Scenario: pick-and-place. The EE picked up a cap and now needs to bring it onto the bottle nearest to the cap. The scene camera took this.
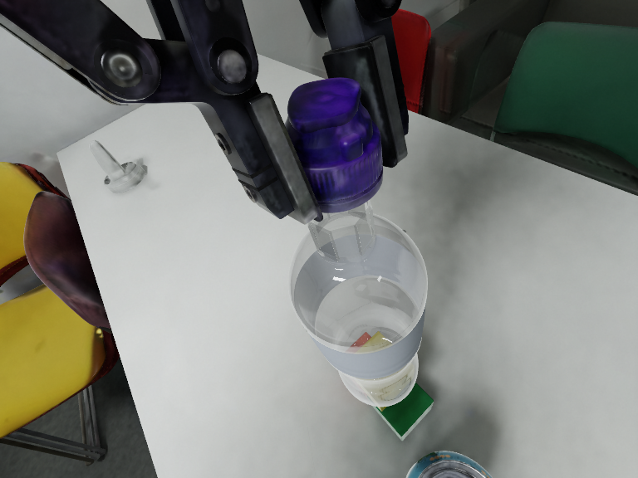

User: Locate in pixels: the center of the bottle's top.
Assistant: (337, 205)

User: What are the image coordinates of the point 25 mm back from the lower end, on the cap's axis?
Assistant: (322, 109)

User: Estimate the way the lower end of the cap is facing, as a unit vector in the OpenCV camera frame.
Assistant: [0.17, 0.64, 0.75]

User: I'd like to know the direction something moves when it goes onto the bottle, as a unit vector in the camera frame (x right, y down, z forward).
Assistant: [0.22, 0.59, 0.78]

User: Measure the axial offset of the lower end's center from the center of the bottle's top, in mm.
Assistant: 14.9 mm

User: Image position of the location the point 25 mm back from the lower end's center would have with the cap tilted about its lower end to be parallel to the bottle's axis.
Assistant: (318, 113)

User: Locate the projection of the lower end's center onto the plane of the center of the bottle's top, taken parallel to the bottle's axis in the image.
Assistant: (341, 209)

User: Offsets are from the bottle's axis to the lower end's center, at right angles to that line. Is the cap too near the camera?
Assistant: Yes

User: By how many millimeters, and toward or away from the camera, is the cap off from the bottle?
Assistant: 2.2 mm toward the camera.

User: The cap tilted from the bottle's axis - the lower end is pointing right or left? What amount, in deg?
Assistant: left, 3°

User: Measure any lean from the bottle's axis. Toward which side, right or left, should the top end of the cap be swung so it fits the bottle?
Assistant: left
